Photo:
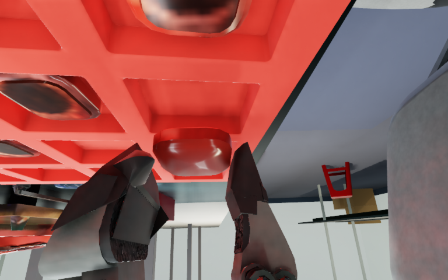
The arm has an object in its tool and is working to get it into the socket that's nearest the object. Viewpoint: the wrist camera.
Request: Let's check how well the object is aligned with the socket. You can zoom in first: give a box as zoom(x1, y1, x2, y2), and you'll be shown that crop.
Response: zoom(60, 30, 310, 280)
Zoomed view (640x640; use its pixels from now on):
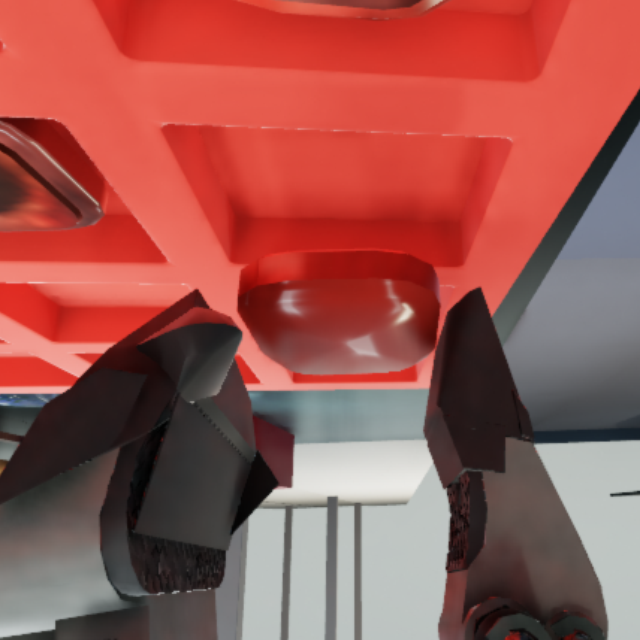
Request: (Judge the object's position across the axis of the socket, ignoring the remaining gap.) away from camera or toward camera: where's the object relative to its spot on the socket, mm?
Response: away from camera, 2.7 mm
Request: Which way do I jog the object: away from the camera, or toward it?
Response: toward
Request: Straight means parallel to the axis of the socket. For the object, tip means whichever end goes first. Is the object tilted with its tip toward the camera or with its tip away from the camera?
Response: It's tilted 6° with its tip away from the camera.
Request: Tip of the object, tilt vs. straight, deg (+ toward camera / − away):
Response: -6°
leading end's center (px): (345, 294)
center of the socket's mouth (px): (347, 214)
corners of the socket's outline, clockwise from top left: (157, 125), (521, 135), (463, 268), (229, 267)
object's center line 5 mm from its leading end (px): (344, 320)
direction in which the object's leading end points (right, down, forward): [-0.04, -0.89, 0.45]
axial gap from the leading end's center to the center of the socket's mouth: 15.0 mm
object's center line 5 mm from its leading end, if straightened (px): (345, 321)
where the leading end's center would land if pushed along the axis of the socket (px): (345, 220)
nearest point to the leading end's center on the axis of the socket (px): (346, 289)
